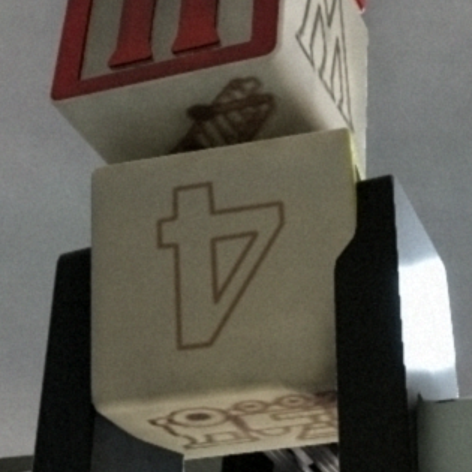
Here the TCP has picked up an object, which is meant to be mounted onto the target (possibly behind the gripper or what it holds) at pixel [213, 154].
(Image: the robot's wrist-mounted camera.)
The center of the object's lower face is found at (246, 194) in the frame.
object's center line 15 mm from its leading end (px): (252, 308)
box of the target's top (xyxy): [44, 54, 365, 232]
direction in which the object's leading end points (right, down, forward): [-0.07, -0.92, 0.39]
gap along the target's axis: 5.3 mm
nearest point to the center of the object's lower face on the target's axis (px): (210, 189)
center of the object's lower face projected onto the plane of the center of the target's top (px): (248, 159)
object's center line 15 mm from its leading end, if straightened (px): (237, 302)
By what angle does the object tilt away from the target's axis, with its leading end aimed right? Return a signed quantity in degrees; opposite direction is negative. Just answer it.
-7
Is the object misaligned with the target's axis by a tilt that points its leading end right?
no
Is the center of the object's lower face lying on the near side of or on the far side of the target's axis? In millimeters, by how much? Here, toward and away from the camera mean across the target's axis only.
0.3 mm to the far side
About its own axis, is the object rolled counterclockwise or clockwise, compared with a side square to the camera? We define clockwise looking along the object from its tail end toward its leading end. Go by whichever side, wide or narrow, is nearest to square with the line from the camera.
counterclockwise
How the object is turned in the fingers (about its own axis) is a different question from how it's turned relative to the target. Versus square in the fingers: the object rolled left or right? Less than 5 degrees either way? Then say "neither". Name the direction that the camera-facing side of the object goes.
right
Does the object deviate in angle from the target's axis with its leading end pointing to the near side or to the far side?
near side
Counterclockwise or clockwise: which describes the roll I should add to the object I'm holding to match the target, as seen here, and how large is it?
Counterclockwise, 10°.
